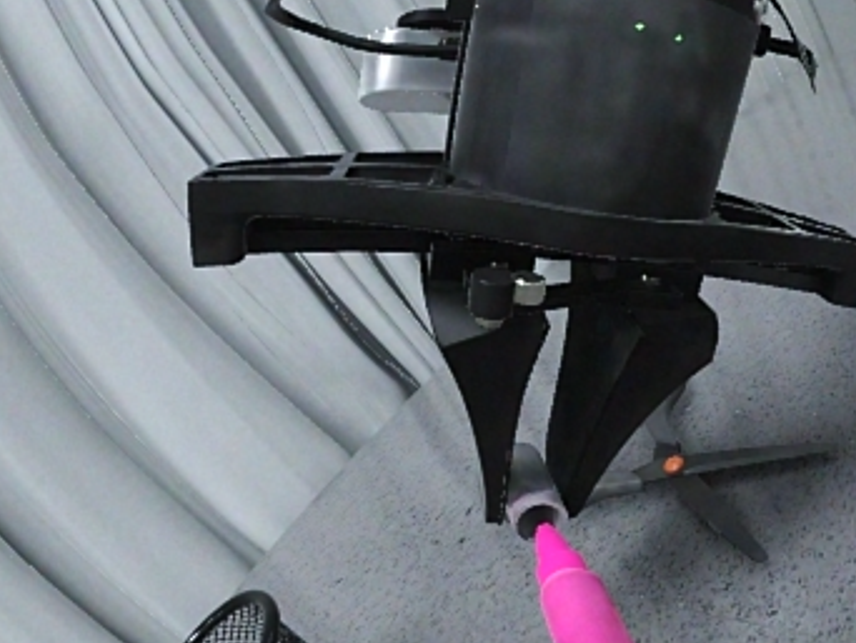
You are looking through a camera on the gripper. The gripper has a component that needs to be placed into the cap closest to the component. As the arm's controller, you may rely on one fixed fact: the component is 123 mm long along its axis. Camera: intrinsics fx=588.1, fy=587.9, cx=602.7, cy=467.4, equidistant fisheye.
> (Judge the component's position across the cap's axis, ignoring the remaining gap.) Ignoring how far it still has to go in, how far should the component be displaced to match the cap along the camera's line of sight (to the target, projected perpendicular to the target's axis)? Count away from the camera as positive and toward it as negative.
+2.2 mm
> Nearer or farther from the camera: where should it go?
farther
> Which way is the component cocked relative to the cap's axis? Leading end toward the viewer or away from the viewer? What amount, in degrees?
2.0 deg toward
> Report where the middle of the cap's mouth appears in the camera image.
[539, 523]
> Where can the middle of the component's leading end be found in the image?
[542, 525]
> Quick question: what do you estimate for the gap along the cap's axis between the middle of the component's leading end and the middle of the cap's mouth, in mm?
4.0
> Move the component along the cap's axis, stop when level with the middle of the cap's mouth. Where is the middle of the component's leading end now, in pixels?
[539, 516]
